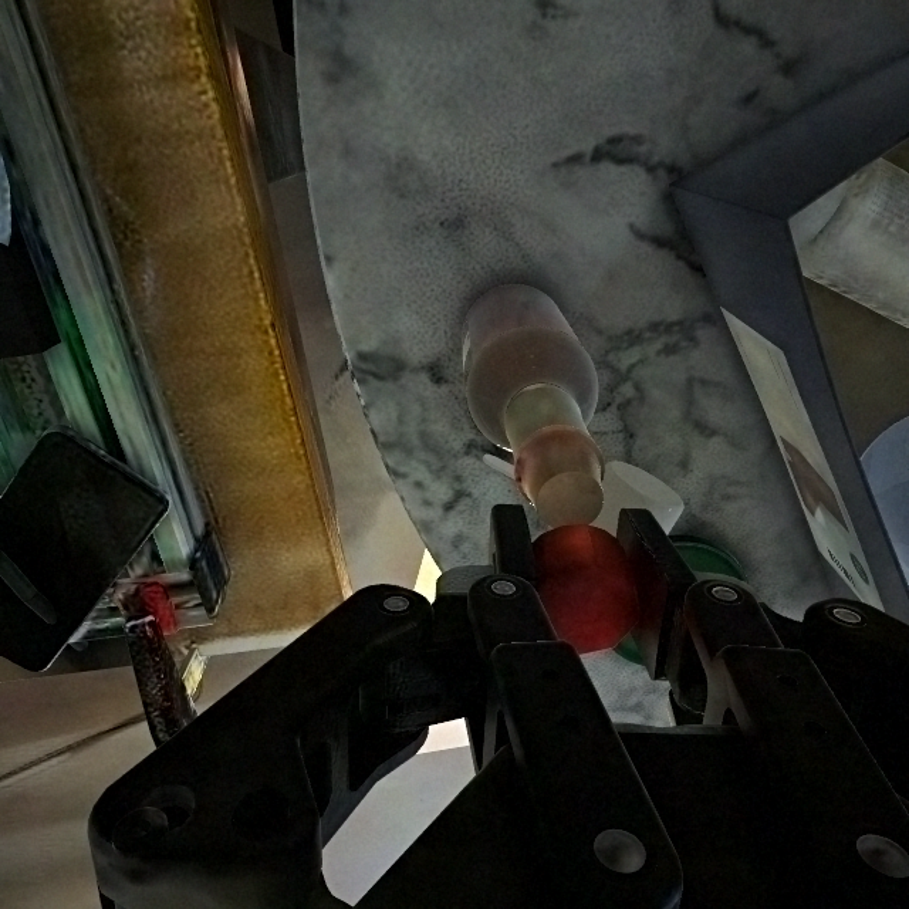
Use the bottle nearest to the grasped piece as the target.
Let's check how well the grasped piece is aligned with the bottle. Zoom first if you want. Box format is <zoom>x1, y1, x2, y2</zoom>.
<zoom>490, 450, 710, 670</zoom>
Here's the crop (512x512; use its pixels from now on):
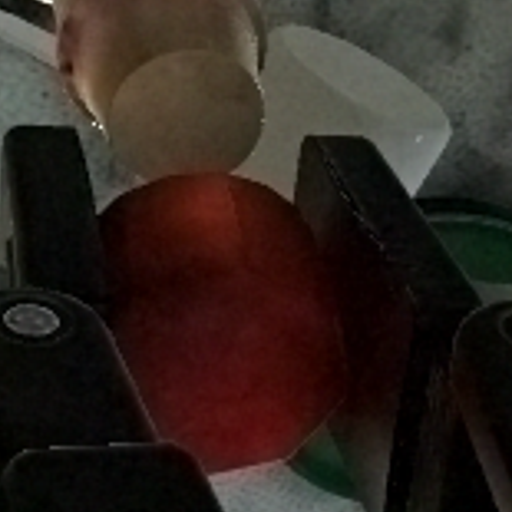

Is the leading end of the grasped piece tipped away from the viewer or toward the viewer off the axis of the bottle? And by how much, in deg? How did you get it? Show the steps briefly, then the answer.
Leading end at (192, 274)
10 mm back along its center line: (207, 345)
If it were straight, that would be at (210, 336)
The difference has a component of 9.2 px away from the viewer
At about 9.06 px/mm, that's 9.2 / 9.06 = 1.0 mm
Its tail end leans asin(1.0 / 10) = 6° that way, so its leading end points toward the viewer
=> 6° toward

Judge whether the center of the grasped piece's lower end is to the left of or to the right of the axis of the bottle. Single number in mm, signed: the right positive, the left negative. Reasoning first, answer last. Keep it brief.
Leading end at (192, 274), bottle at (186, 120)
Gap along the axis ≈ 32.4 mm
Pushed straight on, it lands at (146, 116)
Its miss has a component of 36.4 px to the left
Scale that way ≈ 8.84 px/mm
Offset = 36.4 / 8.84 = 4.1 mm
=> -4.1

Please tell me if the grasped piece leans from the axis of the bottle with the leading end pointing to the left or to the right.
right

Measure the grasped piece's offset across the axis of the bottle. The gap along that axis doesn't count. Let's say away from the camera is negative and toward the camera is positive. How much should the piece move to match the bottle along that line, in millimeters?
-2.0 mm
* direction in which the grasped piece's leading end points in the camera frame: [0.00, -0.51, 0.86]
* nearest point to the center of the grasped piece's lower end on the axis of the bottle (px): (239, 279)
